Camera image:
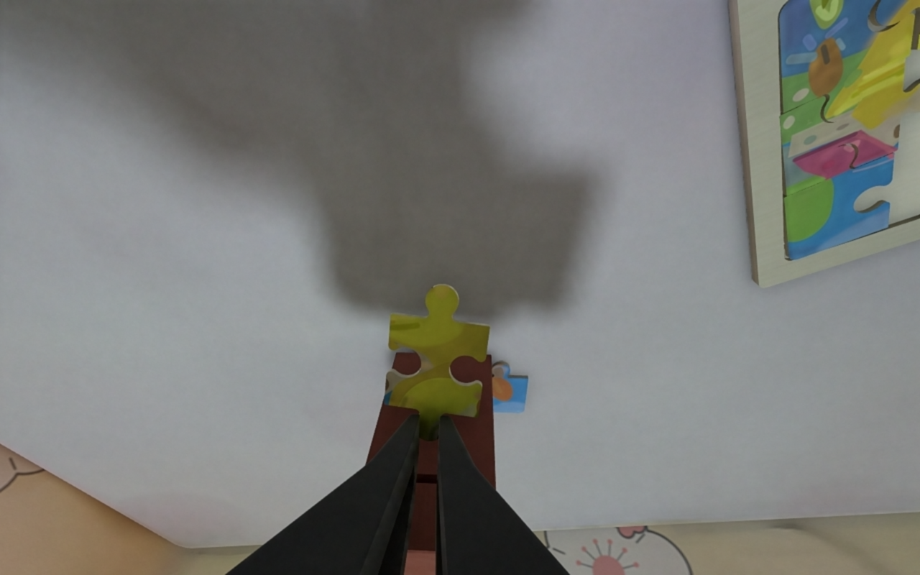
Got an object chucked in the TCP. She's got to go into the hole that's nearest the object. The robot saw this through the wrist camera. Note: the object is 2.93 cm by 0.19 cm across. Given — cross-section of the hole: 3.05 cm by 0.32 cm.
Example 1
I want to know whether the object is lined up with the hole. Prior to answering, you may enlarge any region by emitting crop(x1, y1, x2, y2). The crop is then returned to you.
crop(280, 190, 640, 550)
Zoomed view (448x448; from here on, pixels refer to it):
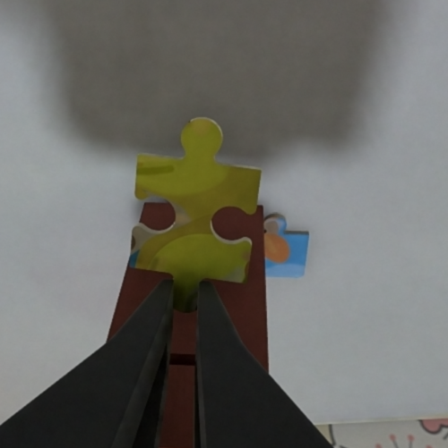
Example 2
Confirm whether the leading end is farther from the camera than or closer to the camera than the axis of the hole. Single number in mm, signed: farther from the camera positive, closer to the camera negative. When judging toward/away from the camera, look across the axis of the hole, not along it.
-1.8
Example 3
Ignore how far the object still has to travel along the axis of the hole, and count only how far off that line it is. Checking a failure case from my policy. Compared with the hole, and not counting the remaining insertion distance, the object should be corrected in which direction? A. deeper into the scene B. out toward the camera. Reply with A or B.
A
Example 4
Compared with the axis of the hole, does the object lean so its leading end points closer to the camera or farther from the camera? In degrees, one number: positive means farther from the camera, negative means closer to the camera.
-22
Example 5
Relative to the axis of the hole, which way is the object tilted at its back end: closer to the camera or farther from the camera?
Farther
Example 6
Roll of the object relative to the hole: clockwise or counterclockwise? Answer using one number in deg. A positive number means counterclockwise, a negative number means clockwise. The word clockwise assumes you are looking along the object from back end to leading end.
-3
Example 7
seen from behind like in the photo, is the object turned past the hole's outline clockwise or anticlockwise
clockwise
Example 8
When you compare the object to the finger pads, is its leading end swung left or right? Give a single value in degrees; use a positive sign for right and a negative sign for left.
-3
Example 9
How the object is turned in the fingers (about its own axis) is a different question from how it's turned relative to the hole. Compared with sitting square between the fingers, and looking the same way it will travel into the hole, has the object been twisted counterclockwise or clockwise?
clockwise
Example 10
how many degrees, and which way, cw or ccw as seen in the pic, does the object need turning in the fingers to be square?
5° ccw
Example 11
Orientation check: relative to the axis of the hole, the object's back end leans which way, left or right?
Right
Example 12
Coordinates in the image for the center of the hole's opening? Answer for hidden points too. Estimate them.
(189, 359)
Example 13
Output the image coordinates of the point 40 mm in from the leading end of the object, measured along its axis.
(199, 159)
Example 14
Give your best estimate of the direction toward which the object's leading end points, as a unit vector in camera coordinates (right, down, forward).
[-0.11, 0.98, 0.19]
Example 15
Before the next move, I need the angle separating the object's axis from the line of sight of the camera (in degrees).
55°
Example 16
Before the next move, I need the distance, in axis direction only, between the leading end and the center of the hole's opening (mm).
27.9 mm
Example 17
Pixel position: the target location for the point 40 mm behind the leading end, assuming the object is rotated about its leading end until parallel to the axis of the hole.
(170, 196)
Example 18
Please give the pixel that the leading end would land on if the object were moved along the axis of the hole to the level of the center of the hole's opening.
(190, 365)
